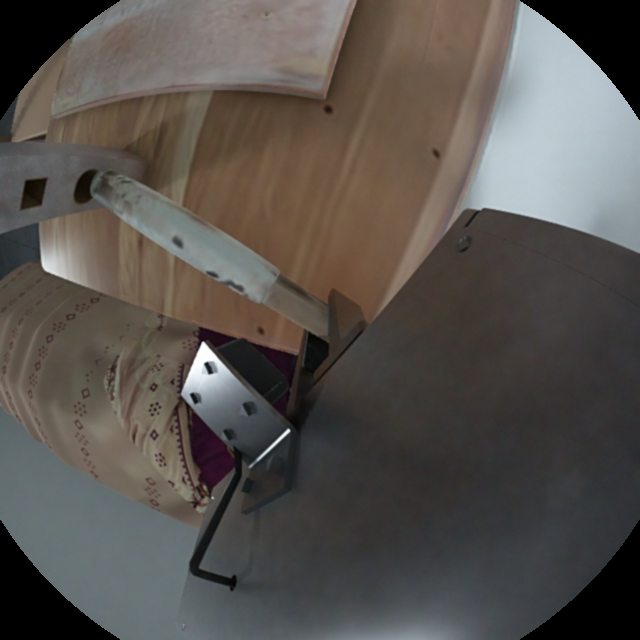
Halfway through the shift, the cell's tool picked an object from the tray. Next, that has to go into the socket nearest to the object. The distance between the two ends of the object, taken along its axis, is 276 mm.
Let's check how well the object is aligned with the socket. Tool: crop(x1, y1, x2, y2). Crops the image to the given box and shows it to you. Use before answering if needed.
crop(50, 100, 200, 250)
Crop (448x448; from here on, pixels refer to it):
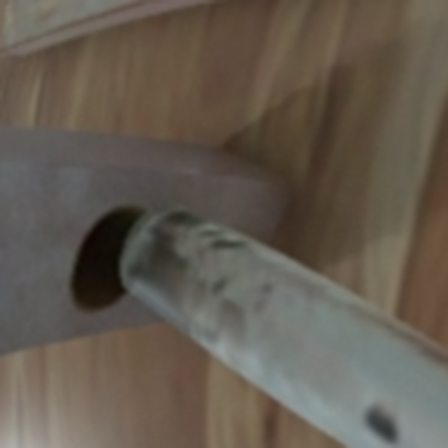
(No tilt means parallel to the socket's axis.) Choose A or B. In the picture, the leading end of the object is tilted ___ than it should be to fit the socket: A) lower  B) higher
B
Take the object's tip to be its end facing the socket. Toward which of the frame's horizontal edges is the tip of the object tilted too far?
Toward the top edge
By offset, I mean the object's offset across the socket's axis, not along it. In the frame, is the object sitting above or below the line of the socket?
Above
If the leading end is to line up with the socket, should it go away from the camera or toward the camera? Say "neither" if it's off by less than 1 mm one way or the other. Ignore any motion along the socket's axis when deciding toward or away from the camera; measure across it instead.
away
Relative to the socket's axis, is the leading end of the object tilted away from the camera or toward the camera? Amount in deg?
away, 0.6°
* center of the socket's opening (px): [111, 259]
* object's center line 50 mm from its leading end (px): [281, 325]
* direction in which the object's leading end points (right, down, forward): [-0.82, -0.51, -0.24]
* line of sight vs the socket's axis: 45.6°
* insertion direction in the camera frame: [-0.84, -0.48, -0.25]
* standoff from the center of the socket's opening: 16 mm
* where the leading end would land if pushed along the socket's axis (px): [115, 225]
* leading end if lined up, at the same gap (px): [145, 279]
